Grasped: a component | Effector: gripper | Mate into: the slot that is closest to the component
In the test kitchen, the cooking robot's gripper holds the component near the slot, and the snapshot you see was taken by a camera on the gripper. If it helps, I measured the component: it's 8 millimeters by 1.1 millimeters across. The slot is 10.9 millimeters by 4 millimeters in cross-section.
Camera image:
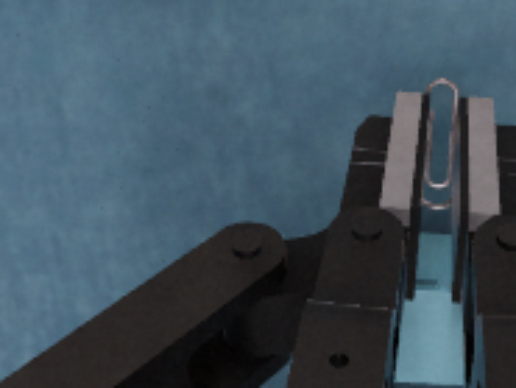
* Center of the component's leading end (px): (436, 209)
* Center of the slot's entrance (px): (431, 282)
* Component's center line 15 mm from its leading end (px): (440, 141)
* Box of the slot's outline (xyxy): [406, 278, 456, 286]
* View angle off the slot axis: 71 deg
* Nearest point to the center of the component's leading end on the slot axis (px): (436, 204)
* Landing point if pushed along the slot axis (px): (430, 289)
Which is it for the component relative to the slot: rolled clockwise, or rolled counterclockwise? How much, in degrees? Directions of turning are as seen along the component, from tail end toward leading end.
Can't tell exactly from this view: somewhere between 18 deg clockwise and 17 deg counterclockwise. A closer look or another angle would help.
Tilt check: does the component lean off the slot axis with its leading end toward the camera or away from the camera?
Away
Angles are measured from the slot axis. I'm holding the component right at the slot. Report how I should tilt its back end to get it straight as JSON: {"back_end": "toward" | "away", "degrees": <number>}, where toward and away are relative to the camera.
{"back_end": "away", "degrees": 6}
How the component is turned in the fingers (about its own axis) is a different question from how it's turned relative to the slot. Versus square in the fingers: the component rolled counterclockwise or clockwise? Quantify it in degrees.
Hard to tell from this view: probably between 14 deg clockwise and 21 deg counterclockwise. A closer look or another angle would help.
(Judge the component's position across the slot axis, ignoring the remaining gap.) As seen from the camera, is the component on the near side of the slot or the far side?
near
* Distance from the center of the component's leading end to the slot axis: 4 mm
